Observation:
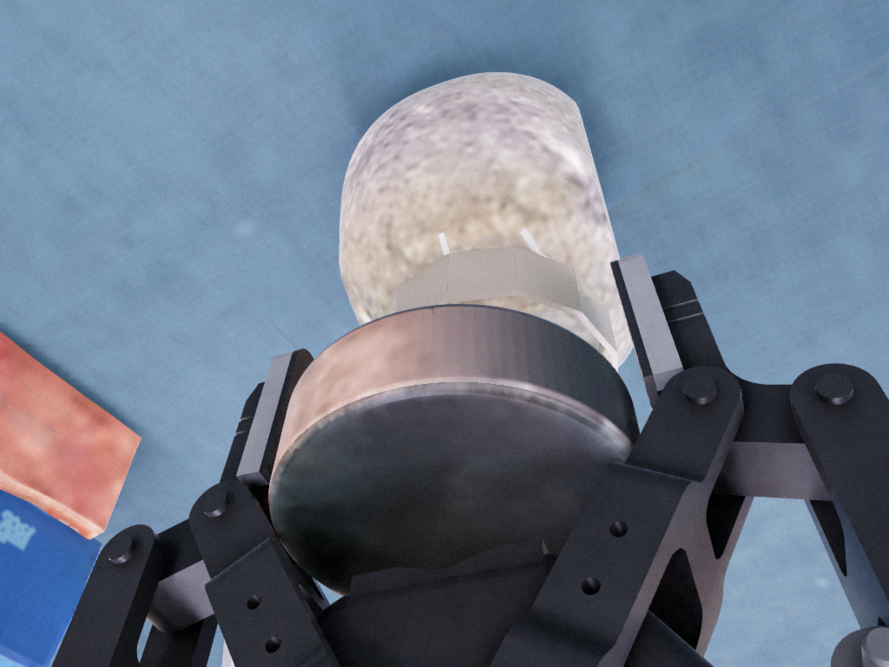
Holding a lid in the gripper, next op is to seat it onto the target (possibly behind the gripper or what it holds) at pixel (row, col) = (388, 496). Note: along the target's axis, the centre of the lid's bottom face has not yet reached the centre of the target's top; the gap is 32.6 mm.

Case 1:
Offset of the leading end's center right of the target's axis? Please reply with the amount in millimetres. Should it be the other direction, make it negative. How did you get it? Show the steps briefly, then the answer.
Leading end at (460, 436), target at (496, 388)
Gap along the axis ≈ 32.6 mm
Pushed straight on, it lands at (461, 326)
Its miss has a component of 33.6 px left
Scale that way ≈ 4.36 px/mm
Offset = 33.6 / 4.36 = 7.7 mm
Answer: -7.7
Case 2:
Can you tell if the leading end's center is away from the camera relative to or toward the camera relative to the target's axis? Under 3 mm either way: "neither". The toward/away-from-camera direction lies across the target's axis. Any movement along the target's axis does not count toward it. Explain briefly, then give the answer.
Leading end at (460, 436), target at (496, 388)
Gap along the axis ≈ 32.6 mm
Pushed straight on, it lands at (461, 326)
Its miss has a component of 62.7 px toward the camera
Scale that way ≈ 3.23 px/mm
Offset = 62.7 / 3.23 = 19.4 mm
Answer: toward
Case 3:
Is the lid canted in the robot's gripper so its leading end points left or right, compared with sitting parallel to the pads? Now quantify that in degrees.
0°
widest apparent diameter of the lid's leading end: 346 px
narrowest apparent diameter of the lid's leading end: 239 px
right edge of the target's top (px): (619, 387)
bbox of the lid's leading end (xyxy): [288, 299, 634, 539]
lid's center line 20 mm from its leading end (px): (459, 522)
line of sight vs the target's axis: 44°
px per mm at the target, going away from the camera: 3.0
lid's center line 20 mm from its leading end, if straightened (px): (459, 523)
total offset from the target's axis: 20.9 mm
